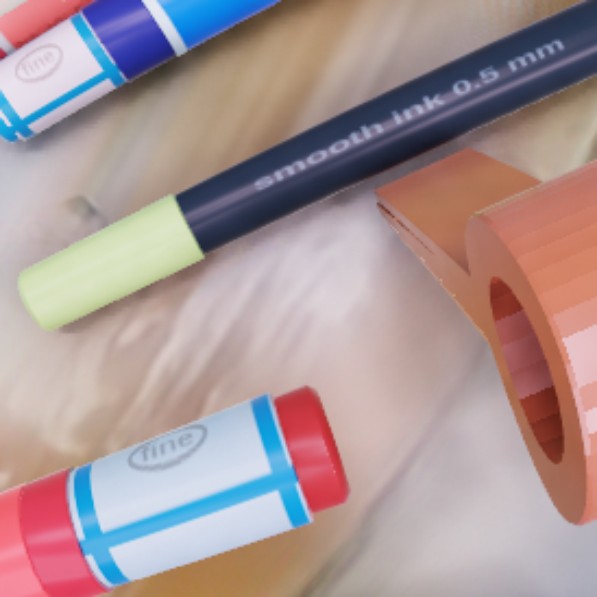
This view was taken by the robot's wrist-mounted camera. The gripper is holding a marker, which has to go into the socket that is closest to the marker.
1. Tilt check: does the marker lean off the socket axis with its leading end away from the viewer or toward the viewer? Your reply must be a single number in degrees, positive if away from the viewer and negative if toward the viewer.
0

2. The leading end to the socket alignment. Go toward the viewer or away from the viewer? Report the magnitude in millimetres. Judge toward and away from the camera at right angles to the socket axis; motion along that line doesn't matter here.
4 mm toward

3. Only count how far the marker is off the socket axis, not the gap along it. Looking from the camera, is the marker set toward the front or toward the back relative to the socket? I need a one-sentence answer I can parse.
It is set toward the back.

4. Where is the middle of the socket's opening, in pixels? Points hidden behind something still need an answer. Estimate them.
[527, 369]

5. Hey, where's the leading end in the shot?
[334, 440]

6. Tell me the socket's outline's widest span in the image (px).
197

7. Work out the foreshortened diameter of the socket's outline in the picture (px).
39

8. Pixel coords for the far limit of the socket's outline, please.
[510, 376]

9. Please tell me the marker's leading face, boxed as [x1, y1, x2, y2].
[313, 381, 353, 500]

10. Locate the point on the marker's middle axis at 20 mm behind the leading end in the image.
[186, 495]

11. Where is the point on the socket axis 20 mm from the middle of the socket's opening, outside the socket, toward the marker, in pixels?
[375, 429]

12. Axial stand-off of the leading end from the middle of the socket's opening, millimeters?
25 mm

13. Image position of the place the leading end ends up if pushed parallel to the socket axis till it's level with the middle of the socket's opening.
[519, 367]

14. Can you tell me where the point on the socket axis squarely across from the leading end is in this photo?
[336, 444]
